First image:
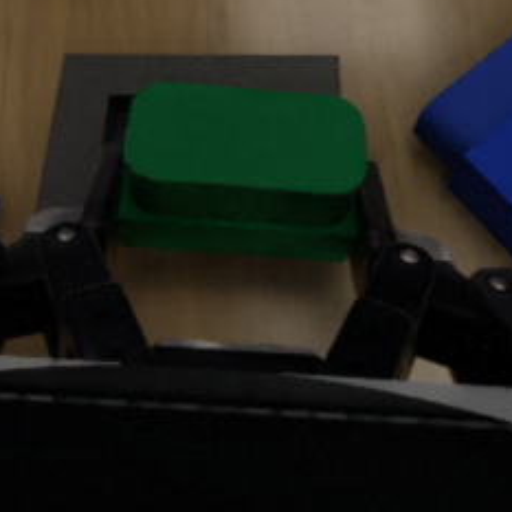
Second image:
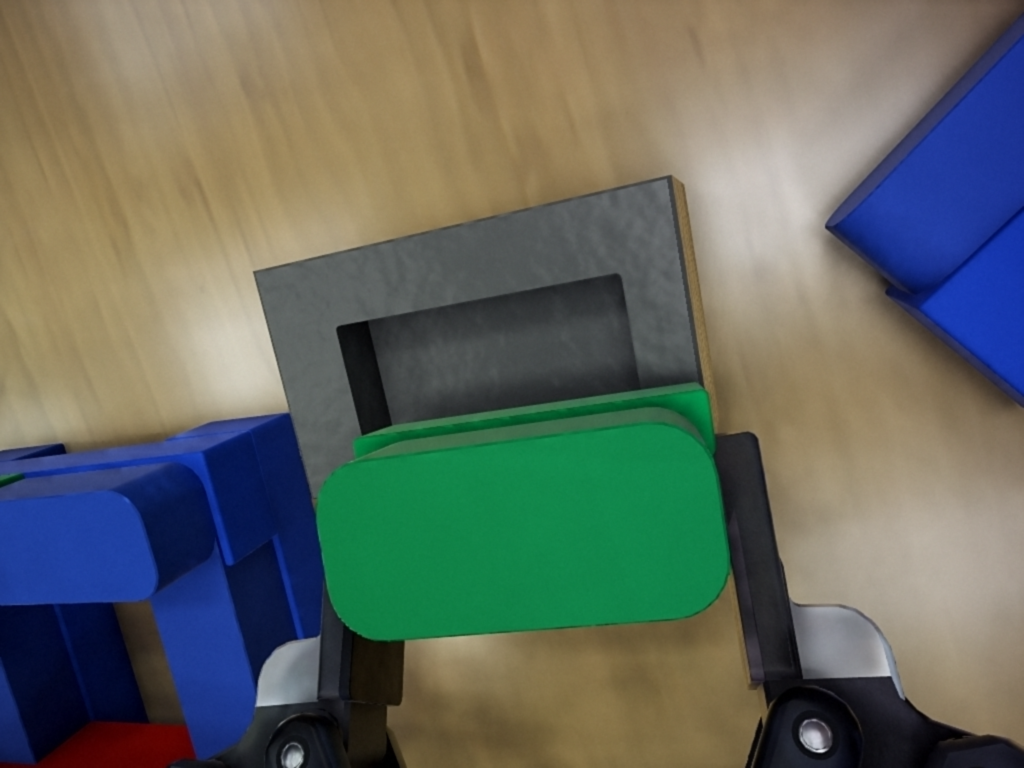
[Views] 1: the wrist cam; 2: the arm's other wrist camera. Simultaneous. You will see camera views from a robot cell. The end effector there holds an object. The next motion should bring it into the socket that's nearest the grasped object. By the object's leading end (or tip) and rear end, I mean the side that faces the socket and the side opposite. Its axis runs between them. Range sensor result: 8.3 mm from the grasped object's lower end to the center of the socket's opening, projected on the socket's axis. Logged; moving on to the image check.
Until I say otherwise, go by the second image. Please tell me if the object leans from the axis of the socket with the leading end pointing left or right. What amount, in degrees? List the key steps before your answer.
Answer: Leading end at (549, 481)
30 mm back along its center line: (522, 520)
If it were straight, that would be at (503, 548)
The difference has a component of 18.0 px right
At about 6.1 px/mm, that's 18.0 / 6.1 = 3.0 mm
Its rear end leans asin(3.0 / 30) = 6° that way, so its leading end points left
=> Left, 6°
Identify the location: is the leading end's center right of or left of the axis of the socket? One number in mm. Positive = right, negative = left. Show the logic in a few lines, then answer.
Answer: Leading end at (549, 481), socket at (483, 377)
Gap along the axis ≈ 8.3 mm
Pushed straight in, it lands at (559, 467)
Its miss has a component of 76.4 px right
Scale that way ≈ 4.56 px/mm
Offset = 76.4 / 4.56 = 16.8 mm
=> 16.8
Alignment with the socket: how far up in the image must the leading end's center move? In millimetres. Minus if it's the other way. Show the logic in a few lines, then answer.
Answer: Leading end at (549, 481), socket at (483, 377)
Gap along the axis ≈ 8.3 mm
Pushed straight in, it lands at (559, 467)
Its miss has a component of 83.5 px down in the image
Scale that way ≈ 4.54 px/mm
Offset = 83.5 / 4.54 = 18.4 mm
=> 18.4
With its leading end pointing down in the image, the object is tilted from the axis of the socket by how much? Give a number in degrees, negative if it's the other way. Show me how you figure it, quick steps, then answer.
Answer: Leading end at (549, 481)
30 mm back along its center line: (522, 520)
If it were straight, that would be at (503, 548)
The difference has a component of 28.7 px up in the image
At about 5.83 px/mm, that's 28.7 / 5.83 = 4.9 mm
Its rear end leans asin(4.9 / 30) = 9° that way, so its leading end points down in the image
=> 9
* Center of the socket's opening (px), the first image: (201, 142)
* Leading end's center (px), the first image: (236, 202)
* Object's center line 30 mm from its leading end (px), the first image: (244, 153)
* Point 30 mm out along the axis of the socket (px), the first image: (189, 103)
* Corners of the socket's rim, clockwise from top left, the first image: (109, 94), (303, 96), (303, 195), (94, 190)
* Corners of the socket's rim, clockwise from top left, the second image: (335, 326), (620, 272), (648, 434), (369, 464)
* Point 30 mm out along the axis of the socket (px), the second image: (424, 414)
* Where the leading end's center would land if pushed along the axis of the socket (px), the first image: (238, 210)
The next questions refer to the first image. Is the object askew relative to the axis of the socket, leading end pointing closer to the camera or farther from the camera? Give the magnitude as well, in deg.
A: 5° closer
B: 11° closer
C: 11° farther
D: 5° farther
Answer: A
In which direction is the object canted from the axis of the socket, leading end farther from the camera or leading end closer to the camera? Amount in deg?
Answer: Closer, 5°
